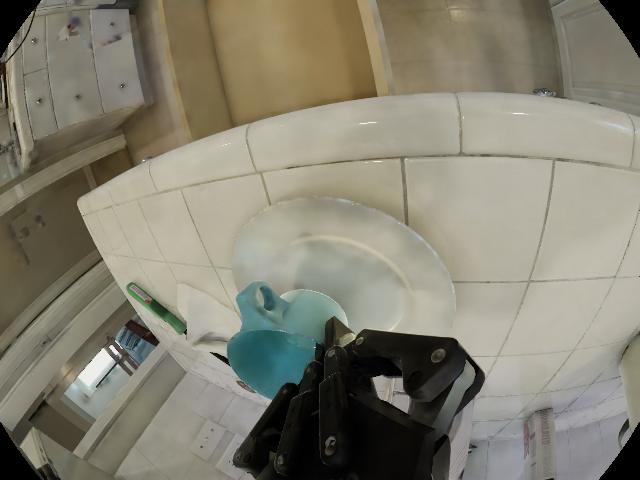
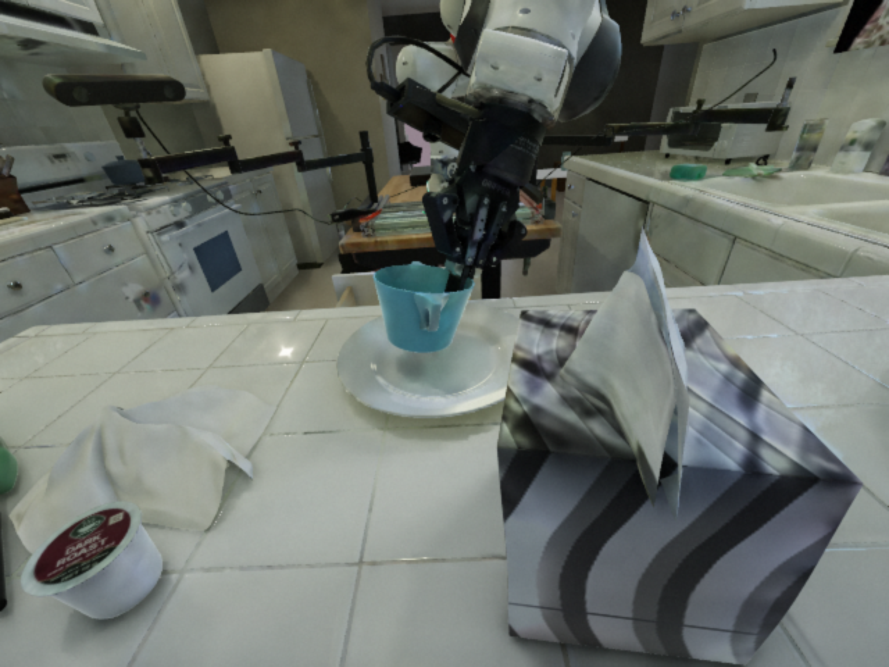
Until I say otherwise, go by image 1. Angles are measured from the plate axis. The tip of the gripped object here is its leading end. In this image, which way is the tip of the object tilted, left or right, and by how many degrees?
Left, 5 degrees
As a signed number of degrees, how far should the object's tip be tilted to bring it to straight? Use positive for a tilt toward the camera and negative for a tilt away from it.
+10°
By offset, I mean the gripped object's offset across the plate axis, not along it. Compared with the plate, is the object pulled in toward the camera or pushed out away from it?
Pushed out
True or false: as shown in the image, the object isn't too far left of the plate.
False
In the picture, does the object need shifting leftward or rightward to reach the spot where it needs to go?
It needs shifting rightward.
